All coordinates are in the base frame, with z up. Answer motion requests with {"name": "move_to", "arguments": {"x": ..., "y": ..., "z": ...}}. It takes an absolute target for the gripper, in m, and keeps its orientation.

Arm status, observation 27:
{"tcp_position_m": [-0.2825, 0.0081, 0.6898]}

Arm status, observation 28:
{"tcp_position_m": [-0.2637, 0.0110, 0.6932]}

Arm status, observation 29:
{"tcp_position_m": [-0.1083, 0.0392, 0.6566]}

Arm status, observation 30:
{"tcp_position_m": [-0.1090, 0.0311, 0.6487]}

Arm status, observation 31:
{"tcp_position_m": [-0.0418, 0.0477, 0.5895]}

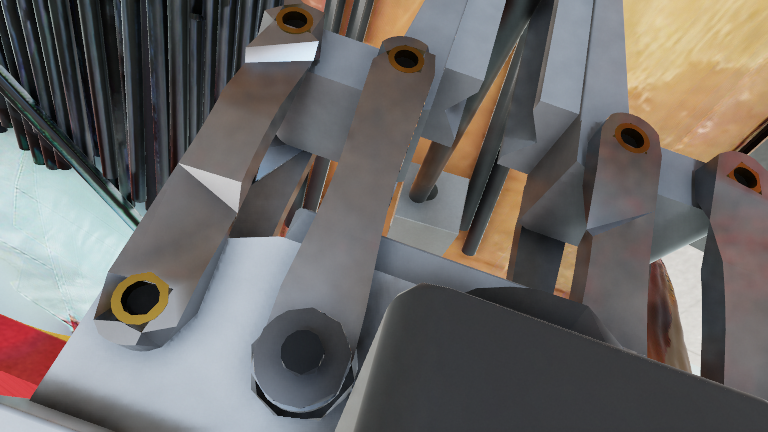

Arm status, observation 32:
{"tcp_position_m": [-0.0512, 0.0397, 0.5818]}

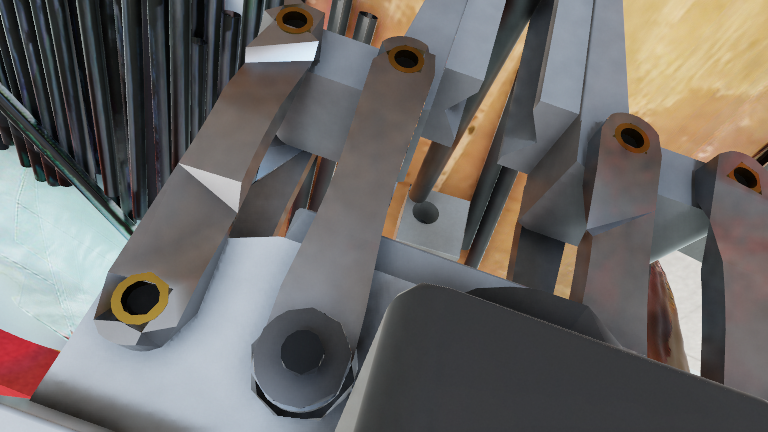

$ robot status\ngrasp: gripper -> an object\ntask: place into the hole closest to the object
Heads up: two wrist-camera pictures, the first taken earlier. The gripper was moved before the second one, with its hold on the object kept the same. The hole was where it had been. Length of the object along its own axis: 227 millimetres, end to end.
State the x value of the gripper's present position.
-0.0512 m
